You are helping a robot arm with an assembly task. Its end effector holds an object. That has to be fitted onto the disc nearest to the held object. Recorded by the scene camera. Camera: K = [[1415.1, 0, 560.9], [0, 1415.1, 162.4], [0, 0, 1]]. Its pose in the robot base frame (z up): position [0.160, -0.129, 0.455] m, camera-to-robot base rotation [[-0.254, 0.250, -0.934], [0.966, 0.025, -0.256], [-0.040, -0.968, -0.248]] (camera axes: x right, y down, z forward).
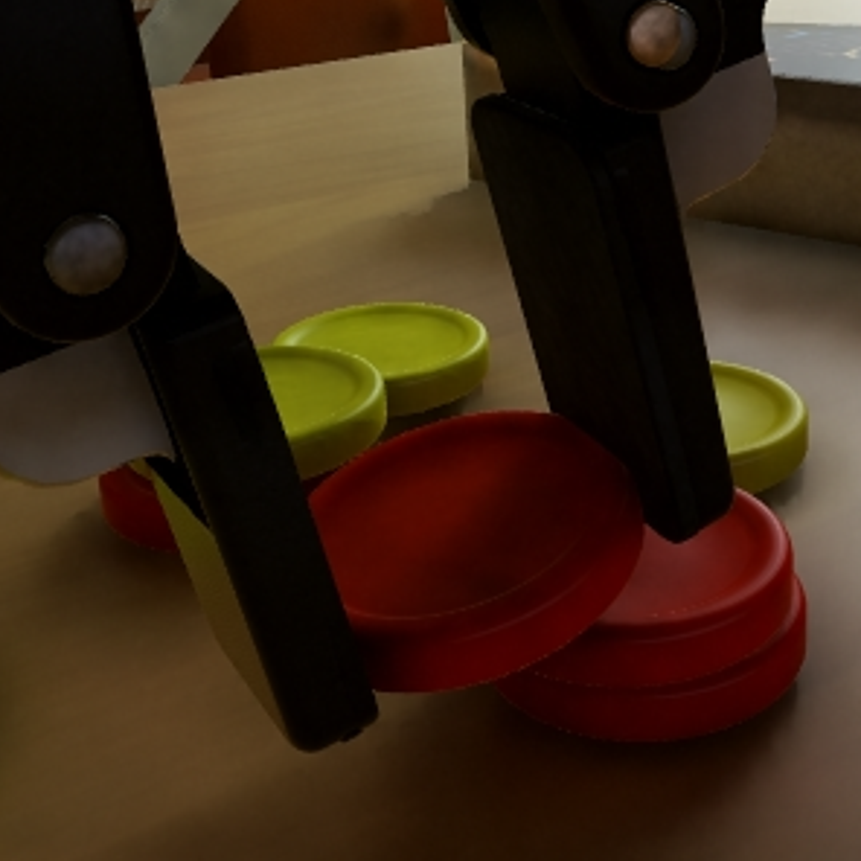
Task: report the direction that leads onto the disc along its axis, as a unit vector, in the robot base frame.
[0.00, 0.00, -1.00]
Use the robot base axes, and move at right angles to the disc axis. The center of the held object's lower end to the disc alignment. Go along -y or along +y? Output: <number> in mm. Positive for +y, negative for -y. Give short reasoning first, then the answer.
Move right ≈ 14.3 mm, along [-0.29, 0.96, 0.00]
Move to the far side ≈ 10.5 mm, along [-0.96, -0.29, 0.00]
y: 14.3 × 0.96 + 10.5 × -0.29 = 10.7 mm
Answer: 10.7
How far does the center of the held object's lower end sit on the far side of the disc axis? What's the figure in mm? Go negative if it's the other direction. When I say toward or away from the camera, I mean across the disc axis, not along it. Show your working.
Leading end at (467, 564), disc at (623, 538)
Gap along the axis ≈ 4.2 mm
Pushed straight on, it lands at (470, 606)
Its miss has a component of 60.4 px to the near side
Scale that way ≈ 5.77 px/mm
Offset = 60.4 / 5.77 = 10.5 mm
Answer: -10.5
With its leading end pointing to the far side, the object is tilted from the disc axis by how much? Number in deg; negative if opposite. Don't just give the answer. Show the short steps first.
If it were straight, the object would be seen about 60° from end-on
It's seen about 54° from end-on
Its top leans 60 - 54 = 6° to the near side, so its leading end points to the far side
Answer: 6
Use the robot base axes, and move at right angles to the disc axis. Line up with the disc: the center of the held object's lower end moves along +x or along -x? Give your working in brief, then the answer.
Move right ≈ 14.3 mm, along [-0.29, 0.96, 0.00]
Move to the far side ≈ 10.5 mm, along [-0.96, -0.29, 0.00]
x: 14.3 × -0.29 + 10.5 × -0.96 = -14.2 mm
Answer: -x
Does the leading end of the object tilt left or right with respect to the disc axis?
Right
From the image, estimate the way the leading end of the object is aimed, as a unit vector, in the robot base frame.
[-0.17, 0.14, -0.97]
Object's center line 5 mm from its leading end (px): (453, 517)
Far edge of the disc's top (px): (612, 462)
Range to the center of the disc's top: 13.9 cm
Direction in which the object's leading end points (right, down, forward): [0.22, 0.90, 0.36]
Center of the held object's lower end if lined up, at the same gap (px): (622, 498)
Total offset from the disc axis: 17.7 mm
